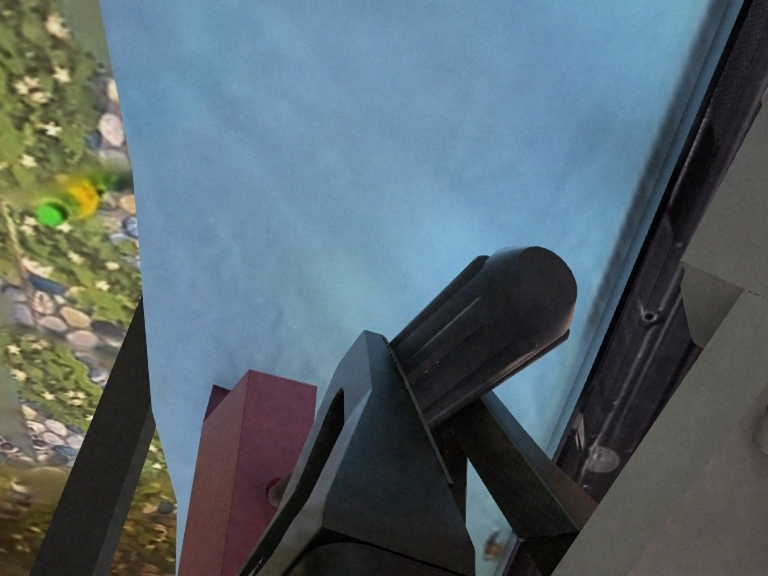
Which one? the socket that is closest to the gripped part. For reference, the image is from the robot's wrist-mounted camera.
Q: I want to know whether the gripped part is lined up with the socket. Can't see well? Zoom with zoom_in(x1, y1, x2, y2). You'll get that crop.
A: zoom_in(230, 450, 330, 550)
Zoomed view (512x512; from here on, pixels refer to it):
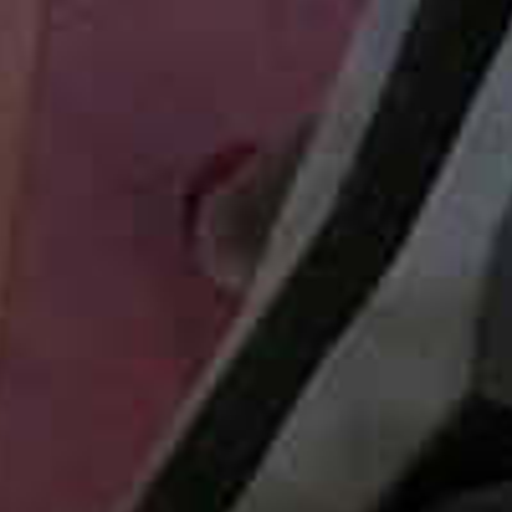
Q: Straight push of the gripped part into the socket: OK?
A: No. Move the gripped part 1.5 mm right and 2.5 mm up in the image. Then slide it straight in.
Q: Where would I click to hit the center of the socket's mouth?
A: (256, 214)
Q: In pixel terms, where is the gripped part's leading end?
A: (239, 245)
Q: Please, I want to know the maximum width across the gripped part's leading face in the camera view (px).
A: 115 px
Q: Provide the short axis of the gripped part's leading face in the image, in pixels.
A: 105 px
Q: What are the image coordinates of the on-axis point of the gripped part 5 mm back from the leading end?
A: (272, 219)
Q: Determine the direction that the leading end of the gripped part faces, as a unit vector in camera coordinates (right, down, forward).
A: [-0.45, 0.48, 0.75]
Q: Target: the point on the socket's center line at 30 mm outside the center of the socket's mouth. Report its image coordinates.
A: (471, 53)
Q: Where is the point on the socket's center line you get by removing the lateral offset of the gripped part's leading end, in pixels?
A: (268, 205)
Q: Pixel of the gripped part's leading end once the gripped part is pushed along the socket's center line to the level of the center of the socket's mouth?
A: (227, 254)
